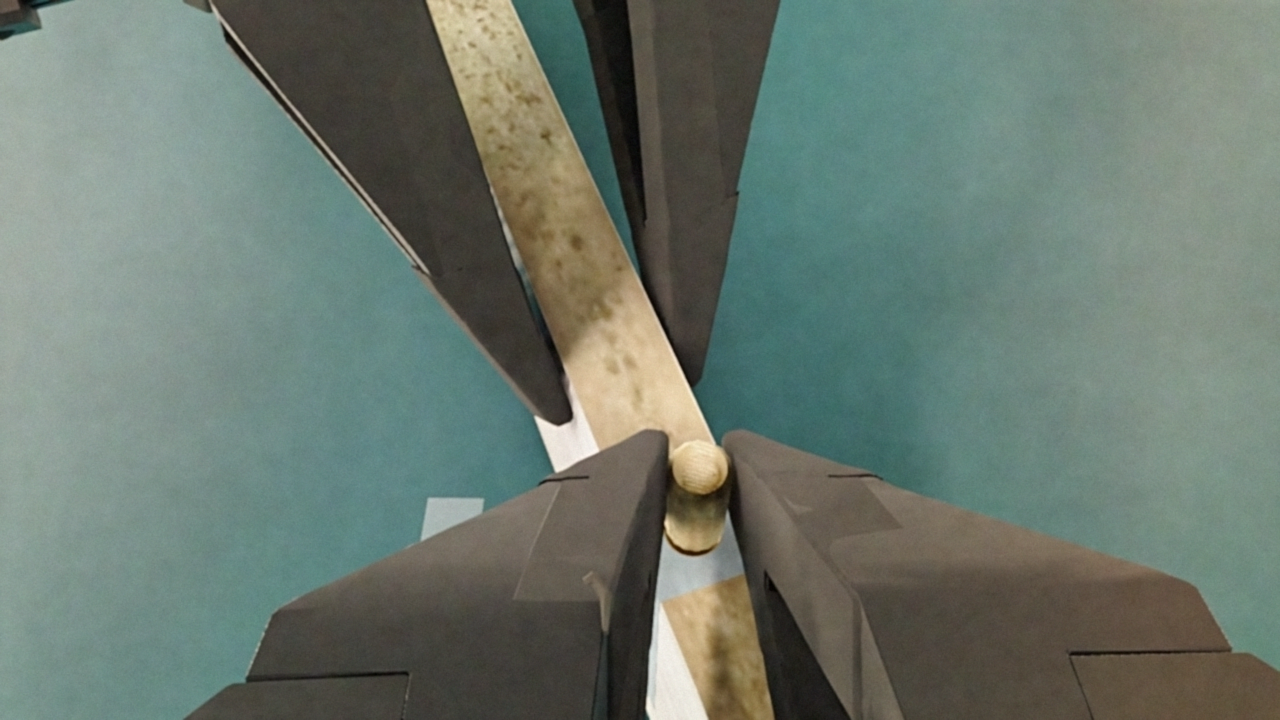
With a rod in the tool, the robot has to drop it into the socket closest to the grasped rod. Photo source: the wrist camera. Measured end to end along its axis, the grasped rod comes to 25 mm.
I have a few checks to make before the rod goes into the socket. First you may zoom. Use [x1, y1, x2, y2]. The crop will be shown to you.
[550, 360, 870, 680]
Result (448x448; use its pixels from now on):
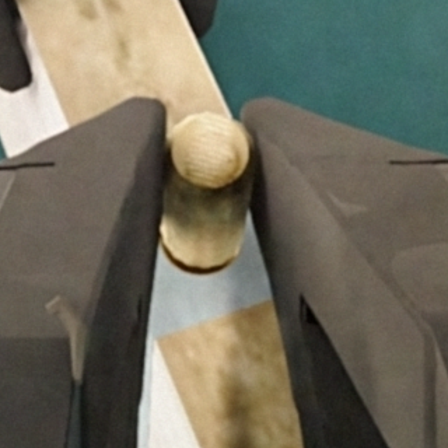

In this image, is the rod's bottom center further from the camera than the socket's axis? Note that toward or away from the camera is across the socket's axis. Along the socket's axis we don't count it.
No

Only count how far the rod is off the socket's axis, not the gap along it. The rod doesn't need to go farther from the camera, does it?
Yes, it does.
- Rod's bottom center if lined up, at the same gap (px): (201, 213)
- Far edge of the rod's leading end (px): (205, 191)
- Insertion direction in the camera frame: [0.01, 0.57, 0.82]
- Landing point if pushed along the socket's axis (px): (201, 256)
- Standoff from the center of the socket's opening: 5.3 mm
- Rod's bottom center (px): (202, 231)
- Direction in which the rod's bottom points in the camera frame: [0.01, 0.38, 0.92]
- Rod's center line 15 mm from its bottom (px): (207, 185)
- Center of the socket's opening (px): (200, 238)

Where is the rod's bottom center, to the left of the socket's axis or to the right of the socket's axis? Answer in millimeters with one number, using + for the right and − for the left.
0.2

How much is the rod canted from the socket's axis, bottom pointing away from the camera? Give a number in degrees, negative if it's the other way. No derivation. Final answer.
11.9
